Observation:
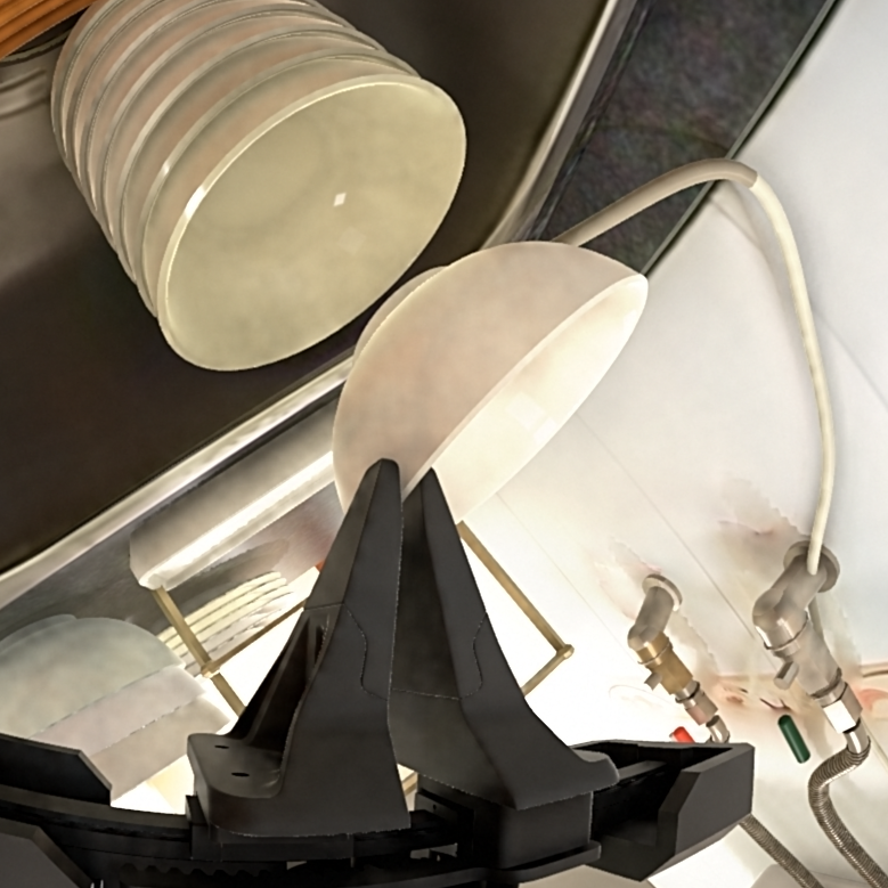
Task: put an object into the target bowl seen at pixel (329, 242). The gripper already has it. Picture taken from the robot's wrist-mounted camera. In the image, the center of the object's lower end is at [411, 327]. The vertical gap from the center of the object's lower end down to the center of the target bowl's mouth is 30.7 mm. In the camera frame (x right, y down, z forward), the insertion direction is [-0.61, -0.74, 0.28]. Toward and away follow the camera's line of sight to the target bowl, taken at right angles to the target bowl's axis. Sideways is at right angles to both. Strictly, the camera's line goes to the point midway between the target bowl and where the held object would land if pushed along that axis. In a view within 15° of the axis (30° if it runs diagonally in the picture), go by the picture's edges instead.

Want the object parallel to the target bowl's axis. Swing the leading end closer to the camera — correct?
yes
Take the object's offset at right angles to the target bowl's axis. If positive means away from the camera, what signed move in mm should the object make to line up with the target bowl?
-24 mm
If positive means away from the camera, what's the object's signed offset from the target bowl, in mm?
+24 mm
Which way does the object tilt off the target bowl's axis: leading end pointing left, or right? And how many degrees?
left, 3.8 degrees
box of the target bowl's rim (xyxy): [167, 84, 460, 365]
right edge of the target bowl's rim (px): [457, 128]
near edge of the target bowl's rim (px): [241, 153]
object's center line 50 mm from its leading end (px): [520, 433]
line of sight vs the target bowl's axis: 58.2 degrees
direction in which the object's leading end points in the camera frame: [-0.63, -0.67, 0.39]
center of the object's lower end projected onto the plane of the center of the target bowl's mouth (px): [354, 267]
